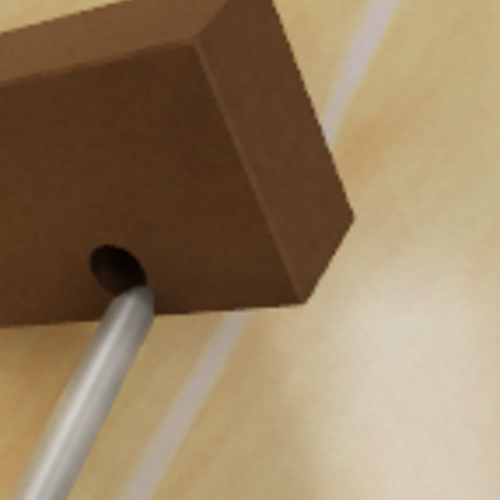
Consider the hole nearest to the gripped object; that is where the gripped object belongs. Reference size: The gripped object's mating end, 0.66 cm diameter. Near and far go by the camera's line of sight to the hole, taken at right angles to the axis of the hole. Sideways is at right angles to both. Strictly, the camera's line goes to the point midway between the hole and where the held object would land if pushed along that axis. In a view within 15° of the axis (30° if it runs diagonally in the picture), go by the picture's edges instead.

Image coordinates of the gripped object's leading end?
(142, 292)

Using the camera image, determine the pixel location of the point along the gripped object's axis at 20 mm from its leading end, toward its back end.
(83, 404)

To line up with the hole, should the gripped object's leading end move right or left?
left

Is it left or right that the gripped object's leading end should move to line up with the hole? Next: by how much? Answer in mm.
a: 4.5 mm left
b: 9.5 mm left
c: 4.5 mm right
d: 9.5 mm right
a

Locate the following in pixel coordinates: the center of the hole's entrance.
(117, 271)

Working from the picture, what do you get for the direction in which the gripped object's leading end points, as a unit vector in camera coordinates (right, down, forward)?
[0.42, -0.72, 0.55]

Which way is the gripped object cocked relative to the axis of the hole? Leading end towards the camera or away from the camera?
towards

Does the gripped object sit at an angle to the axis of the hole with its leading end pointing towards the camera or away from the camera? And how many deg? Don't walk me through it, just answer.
7 degrees towards

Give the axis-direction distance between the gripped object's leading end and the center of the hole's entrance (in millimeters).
0.9

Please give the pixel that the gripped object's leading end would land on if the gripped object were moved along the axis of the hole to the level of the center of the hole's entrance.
(145, 288)

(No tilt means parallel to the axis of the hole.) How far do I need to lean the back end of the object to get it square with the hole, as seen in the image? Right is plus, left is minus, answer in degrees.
-7°

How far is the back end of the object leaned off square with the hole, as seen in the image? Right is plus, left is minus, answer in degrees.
7°
